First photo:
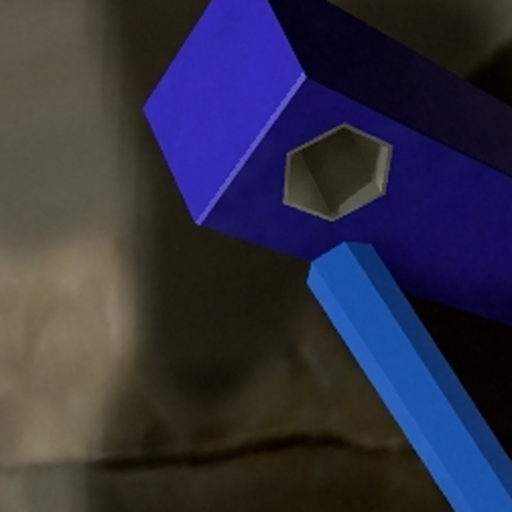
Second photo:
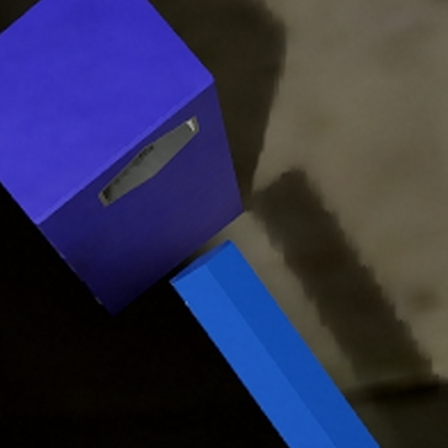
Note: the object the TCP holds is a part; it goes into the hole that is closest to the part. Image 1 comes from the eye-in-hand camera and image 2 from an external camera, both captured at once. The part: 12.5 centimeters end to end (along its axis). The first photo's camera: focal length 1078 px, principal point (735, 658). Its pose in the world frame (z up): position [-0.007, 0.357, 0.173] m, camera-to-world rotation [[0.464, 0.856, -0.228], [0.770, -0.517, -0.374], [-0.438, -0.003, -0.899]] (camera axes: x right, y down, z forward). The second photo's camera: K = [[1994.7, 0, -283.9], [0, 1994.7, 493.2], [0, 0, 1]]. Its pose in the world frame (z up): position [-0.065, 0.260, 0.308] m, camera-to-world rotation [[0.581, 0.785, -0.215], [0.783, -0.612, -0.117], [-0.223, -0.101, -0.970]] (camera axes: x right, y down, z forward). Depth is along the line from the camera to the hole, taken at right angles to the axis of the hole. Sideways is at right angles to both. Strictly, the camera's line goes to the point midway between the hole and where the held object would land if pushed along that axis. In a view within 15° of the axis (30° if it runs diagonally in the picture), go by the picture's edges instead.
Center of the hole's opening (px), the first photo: (338, 174)
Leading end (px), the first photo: (338, 263)
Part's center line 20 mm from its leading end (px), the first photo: (426, 398)
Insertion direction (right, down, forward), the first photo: [-0.46, -0.86, 0.23]
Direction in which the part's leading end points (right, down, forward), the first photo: [-0.54, -0.84, -0.04]
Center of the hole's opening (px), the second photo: (149, 162)
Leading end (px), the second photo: (200, 261)
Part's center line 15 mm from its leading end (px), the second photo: (275, 365)
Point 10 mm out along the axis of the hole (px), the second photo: (202, 225)
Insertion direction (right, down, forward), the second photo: [-0.58, -0.78, 0.22]
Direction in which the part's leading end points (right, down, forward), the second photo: [-0.59, -0.80, -0.06]
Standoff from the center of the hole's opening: 14 mm
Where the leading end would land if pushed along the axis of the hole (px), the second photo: (125, 171)
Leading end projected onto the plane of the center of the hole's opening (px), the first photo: (297, 179)

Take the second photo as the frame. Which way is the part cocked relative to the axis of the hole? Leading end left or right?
Right

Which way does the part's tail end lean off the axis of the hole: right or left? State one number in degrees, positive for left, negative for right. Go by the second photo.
4

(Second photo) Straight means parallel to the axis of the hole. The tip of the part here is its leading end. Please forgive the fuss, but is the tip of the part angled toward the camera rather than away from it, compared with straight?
Yes

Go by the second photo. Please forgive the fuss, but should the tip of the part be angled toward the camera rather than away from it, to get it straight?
No

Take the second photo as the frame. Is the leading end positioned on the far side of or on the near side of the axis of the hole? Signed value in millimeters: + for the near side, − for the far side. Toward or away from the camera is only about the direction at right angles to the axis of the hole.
4

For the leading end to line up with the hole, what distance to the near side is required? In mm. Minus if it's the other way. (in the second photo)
-4

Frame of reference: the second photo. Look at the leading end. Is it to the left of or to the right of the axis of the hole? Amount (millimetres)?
3 mm left

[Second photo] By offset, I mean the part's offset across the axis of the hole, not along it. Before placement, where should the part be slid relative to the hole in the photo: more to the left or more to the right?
It should be slid more to the right.

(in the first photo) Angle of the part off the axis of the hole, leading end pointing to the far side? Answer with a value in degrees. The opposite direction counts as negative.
-15
